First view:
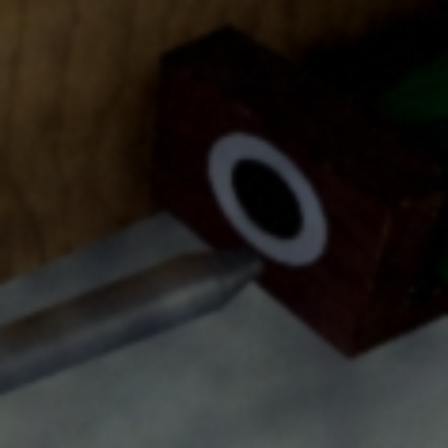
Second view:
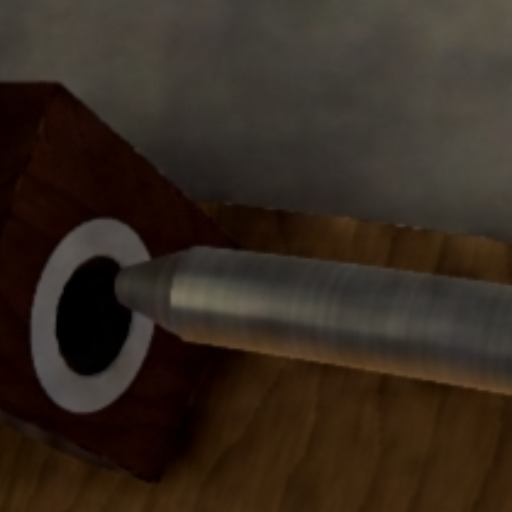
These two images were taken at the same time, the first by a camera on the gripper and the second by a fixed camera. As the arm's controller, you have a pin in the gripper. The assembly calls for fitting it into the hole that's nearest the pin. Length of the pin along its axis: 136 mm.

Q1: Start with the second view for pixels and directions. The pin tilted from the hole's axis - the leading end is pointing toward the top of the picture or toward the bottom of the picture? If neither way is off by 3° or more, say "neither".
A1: neither
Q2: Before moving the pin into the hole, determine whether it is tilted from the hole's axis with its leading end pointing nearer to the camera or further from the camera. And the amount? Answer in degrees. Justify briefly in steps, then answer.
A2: If it were straight, the pin would be seen about 53° from end-on
It's seen about 60° from end-on
Its rear end leans 60 - 53 = 7° further from the camera, so its leading end points nearer to the camera
Answer: 7° nearer
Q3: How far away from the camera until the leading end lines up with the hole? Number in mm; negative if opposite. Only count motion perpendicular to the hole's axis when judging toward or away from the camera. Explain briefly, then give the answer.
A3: The second view: leading end at (122, 284), hole at (95, 316)
The first view: leading end at (256, 260), hole at (265, 198)
Let g be the gap along the axis, d the offset away from the second view's camera, and s the offset downward in the second view
s ≈ -3.6 mm
In the second view it looks 2.0 mm out along the axis: 0.79 g + 0.61 d + 0.01 s = 2.0
In the first view it looks 7.1 mm across the axis (down is positive): -0.65 d - 0.76 s = 7.1
Solving: g = 7.8 mm, d = -6.7 mm
Answer: 6.7
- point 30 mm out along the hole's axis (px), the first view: (79, 282)
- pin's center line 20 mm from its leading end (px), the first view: (119, 313)
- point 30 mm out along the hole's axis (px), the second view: (350, 366)
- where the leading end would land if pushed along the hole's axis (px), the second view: (61, 275)
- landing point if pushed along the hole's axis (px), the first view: (306, 237)
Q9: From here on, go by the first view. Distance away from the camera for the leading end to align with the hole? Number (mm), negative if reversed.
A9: 2.6
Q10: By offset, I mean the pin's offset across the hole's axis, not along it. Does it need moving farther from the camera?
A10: Yes.
